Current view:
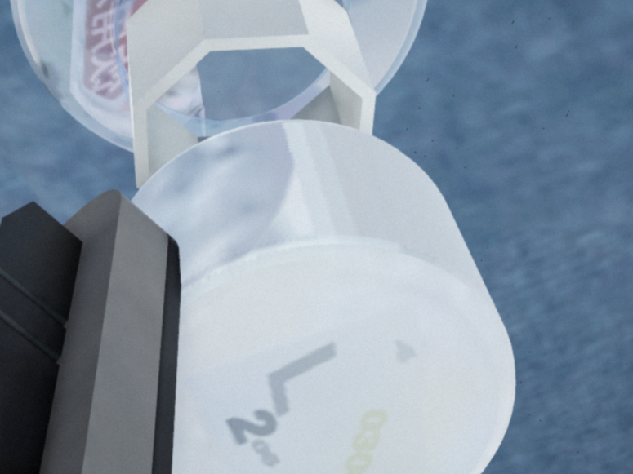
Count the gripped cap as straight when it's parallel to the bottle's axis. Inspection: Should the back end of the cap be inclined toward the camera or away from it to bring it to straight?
The back end should be inclined 7° away from the camera.
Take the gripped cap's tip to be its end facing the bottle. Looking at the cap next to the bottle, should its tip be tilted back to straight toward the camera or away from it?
Its tip should be tilted back toward the camera.
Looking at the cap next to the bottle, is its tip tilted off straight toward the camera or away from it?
Its tip is tilted off away from the camera.
